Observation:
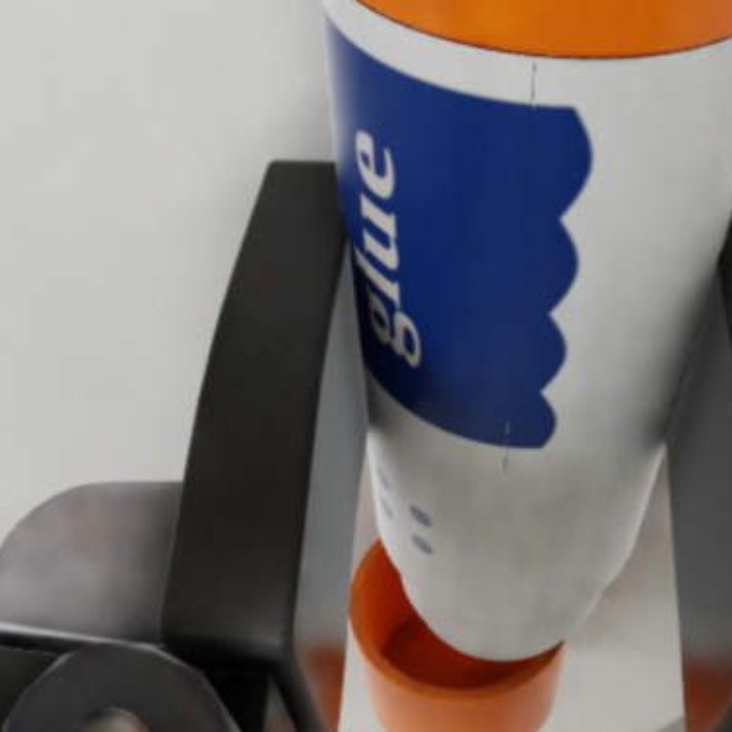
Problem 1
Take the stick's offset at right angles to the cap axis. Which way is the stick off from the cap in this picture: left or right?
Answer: right
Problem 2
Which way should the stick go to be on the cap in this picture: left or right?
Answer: left
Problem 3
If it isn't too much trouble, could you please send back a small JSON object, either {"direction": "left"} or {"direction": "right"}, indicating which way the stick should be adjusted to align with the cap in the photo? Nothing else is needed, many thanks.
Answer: {"direction": "left"}
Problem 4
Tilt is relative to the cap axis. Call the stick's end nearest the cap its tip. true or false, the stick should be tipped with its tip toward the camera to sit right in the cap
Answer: true
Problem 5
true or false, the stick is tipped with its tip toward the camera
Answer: false
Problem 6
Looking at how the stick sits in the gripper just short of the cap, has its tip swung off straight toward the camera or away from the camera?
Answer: Its tip has swung 4.0° away from the camera.
